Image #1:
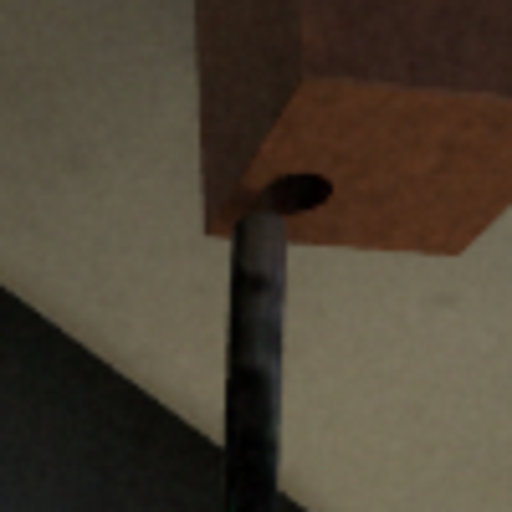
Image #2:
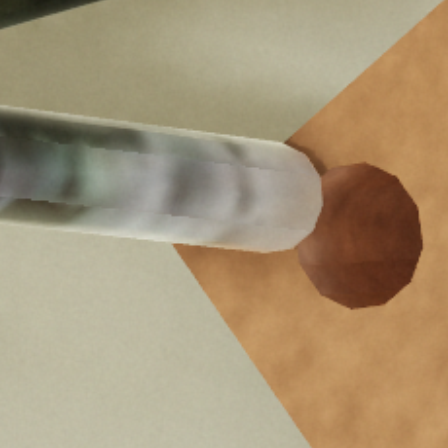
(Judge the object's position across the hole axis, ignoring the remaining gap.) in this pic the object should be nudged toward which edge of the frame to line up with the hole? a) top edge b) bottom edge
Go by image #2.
b
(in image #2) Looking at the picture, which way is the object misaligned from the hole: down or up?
Up
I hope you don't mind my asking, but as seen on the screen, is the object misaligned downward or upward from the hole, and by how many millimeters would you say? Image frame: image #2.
Upward, 3.1 mm
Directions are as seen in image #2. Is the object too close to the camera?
No.
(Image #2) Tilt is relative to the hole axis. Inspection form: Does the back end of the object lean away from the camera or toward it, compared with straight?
The back end leans 2° away from the camera.
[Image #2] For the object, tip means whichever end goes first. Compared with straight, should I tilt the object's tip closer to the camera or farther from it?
Farther from the camera.
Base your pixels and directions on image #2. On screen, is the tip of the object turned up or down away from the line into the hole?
down
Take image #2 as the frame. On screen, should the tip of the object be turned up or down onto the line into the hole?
up
